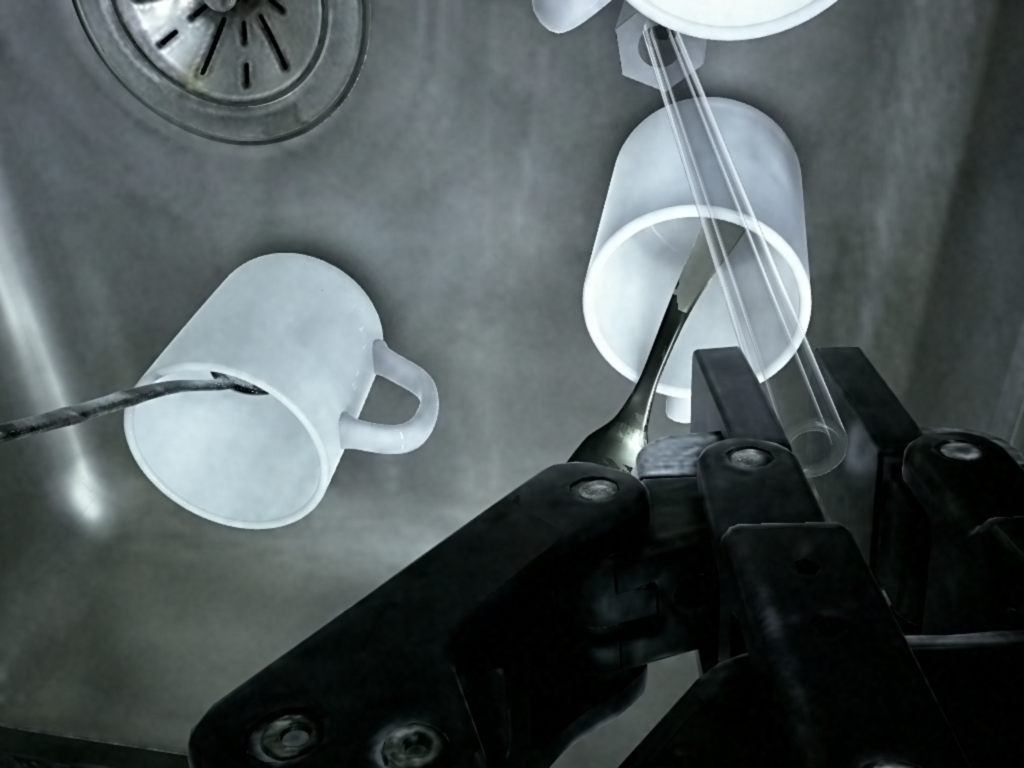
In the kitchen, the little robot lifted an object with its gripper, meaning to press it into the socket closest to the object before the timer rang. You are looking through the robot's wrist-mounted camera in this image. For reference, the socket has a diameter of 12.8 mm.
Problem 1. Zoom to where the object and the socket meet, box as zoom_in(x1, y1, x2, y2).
zoom_in(580, 0, 710, 130)
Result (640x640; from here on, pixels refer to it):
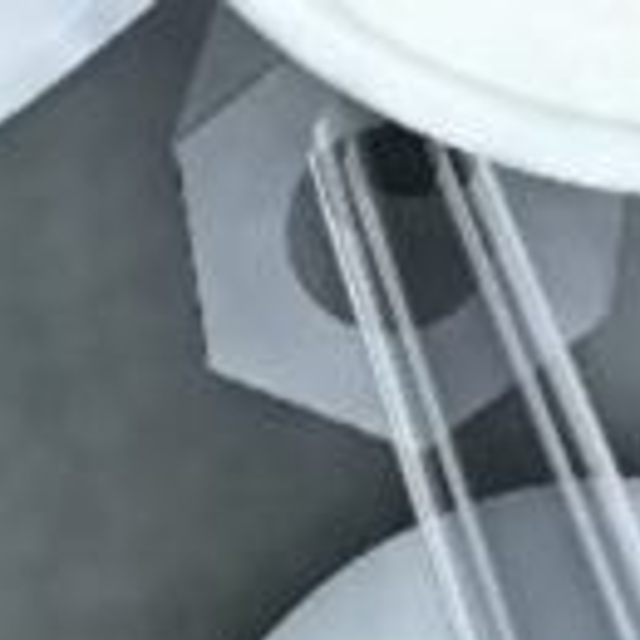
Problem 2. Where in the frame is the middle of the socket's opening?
(391, 230)
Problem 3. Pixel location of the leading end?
(393, 155)
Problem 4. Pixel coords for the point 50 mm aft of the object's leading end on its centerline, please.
(487, 416)
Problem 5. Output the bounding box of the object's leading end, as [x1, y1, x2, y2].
[309, 70, 477, 239]
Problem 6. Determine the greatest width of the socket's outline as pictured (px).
213 px
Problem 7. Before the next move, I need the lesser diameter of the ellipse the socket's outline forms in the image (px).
206 px
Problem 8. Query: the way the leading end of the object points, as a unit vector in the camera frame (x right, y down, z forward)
[0.02, -0.55, 0.84]
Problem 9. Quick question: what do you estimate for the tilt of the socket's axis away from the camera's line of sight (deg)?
19°
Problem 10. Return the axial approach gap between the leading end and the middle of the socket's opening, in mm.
1 mm
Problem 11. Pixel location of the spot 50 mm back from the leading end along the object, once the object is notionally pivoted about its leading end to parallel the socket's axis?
(324, 462)
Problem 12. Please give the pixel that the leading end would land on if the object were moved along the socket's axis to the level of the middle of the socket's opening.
(394, 149)
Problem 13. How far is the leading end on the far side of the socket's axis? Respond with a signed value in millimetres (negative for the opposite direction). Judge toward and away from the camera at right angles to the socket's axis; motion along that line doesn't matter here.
-5
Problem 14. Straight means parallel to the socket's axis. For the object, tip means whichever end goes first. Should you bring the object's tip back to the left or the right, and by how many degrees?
The right, 9°
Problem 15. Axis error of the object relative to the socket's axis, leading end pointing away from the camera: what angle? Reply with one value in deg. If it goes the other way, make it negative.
5
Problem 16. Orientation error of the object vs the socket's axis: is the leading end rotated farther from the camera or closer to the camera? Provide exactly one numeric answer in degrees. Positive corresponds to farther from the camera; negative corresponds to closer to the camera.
5
